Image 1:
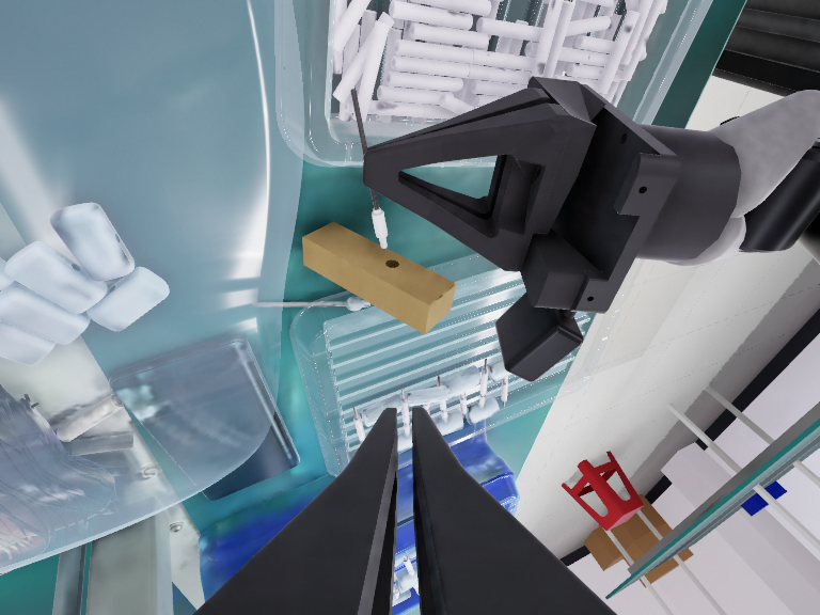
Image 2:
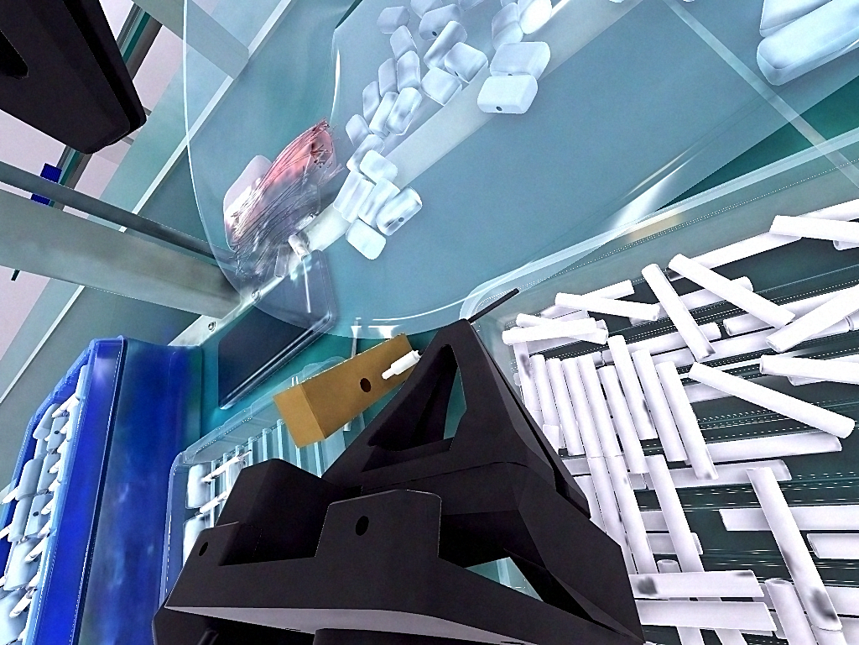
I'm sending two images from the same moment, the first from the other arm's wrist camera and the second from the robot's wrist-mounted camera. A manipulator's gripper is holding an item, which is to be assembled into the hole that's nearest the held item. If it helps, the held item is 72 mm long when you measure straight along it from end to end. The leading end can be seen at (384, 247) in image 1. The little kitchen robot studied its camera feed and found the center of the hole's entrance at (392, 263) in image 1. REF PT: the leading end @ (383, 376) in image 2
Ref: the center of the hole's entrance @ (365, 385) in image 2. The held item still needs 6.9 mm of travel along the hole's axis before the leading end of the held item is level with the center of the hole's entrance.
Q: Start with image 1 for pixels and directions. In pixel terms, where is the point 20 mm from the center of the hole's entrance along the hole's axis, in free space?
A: (395, 228)

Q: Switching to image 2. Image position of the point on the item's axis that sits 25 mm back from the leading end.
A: (426, 348)

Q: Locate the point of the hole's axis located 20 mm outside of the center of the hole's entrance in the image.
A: (398, 371)

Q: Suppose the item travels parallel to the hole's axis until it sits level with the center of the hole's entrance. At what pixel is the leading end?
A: (373, 380)

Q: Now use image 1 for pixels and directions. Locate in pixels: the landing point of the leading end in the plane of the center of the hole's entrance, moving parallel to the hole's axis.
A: (383, 258)

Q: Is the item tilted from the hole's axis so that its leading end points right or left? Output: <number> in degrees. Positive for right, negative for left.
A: 14

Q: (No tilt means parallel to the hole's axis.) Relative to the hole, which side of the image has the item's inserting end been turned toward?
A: Right

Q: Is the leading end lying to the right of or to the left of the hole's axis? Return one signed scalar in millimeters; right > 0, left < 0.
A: -5

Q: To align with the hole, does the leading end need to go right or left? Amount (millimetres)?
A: right, 5 mm

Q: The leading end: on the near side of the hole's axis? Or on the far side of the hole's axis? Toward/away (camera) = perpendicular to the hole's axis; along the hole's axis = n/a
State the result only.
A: far side

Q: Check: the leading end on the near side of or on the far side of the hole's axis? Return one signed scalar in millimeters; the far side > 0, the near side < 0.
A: 4
